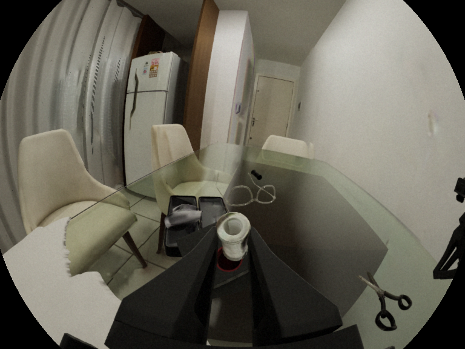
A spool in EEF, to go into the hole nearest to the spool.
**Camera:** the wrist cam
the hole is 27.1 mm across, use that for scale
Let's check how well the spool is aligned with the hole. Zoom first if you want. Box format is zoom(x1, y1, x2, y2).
zoom(160, 200, 260, 300)
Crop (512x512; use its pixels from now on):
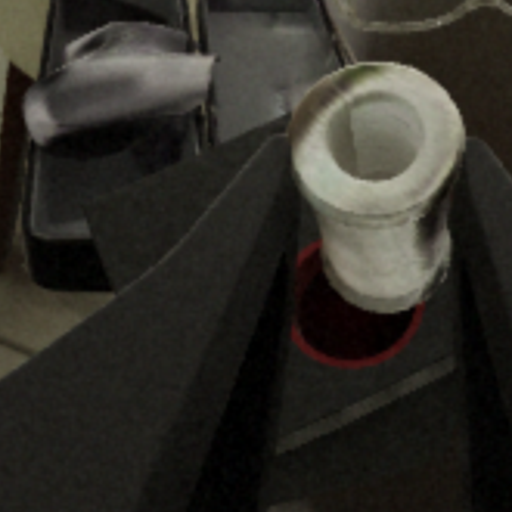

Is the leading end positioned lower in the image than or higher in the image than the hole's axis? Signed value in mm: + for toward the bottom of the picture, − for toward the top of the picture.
1

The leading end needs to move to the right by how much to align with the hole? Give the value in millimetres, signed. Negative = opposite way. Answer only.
-9

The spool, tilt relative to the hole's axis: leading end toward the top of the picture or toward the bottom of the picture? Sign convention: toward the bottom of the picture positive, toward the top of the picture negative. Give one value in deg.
1

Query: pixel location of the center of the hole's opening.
[351, 298]

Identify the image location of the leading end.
[386, 253]

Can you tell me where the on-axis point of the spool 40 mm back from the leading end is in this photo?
[374, 168]

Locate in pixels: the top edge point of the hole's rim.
[352, 238]

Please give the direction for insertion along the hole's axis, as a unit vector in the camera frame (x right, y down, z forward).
[0.05, 0.65, 0.76]

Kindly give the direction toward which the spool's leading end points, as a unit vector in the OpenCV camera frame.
[0.05, 0.66, 0.75]

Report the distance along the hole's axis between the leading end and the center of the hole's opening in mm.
Hard to tell from nearly end-on: about 22 to 42 mm. A side view would settle it.

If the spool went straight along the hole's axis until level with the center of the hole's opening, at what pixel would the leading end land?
[393, 300]
